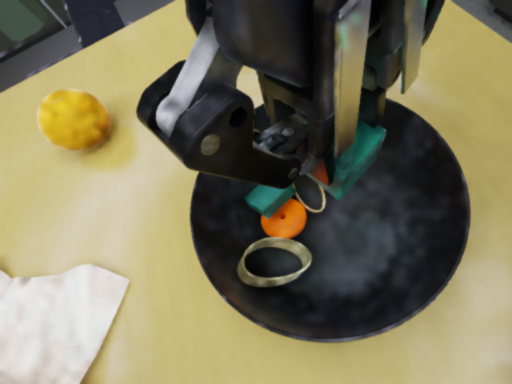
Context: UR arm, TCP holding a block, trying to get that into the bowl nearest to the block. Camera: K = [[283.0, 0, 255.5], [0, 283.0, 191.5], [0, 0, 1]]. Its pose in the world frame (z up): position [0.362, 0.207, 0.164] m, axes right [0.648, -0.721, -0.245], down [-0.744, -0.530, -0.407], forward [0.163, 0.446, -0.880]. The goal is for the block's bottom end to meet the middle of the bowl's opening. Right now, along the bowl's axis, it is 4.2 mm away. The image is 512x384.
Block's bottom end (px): [338, 165]
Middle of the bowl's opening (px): [312, 192]
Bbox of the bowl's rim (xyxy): [193, 91, 465, 338]
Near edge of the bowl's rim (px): [318, 338]
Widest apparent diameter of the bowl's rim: 273 px
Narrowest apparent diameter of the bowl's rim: 245 px
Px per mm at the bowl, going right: 1.6
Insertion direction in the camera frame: [0.25, 0.41, 0.88]
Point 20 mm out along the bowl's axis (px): [310, 177]
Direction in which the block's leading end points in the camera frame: [0.21, 0.29, 0.93]
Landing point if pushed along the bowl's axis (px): [338, 168]
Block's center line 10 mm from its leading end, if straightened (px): [338, 157]
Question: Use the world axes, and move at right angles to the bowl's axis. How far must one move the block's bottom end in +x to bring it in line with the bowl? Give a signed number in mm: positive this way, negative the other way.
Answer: -23
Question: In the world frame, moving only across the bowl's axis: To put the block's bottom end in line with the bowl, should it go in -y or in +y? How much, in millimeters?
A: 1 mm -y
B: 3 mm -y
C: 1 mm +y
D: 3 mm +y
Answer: D
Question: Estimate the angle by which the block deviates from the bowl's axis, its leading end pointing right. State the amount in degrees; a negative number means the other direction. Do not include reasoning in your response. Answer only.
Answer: -2
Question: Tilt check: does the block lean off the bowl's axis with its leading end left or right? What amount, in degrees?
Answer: 2 degrees left
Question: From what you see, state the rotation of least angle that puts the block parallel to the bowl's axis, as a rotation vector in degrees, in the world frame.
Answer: [-6, 5, 0]
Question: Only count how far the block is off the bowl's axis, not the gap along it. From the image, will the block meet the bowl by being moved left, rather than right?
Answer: Yes
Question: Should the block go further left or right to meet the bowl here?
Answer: left
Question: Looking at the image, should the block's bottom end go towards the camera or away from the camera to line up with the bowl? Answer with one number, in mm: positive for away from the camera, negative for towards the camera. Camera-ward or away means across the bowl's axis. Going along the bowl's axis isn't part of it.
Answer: -16
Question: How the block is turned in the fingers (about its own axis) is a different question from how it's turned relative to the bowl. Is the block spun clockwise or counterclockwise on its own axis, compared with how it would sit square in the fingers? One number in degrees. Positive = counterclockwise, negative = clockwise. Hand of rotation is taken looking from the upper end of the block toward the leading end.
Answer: 1
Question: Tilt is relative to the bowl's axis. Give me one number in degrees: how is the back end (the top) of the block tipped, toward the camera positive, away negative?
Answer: +7°
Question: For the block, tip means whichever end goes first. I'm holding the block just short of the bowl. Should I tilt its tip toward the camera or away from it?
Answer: Toward the camera.
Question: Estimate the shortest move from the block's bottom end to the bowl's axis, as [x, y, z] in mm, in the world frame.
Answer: [-22.9, 3.4, 0.0]
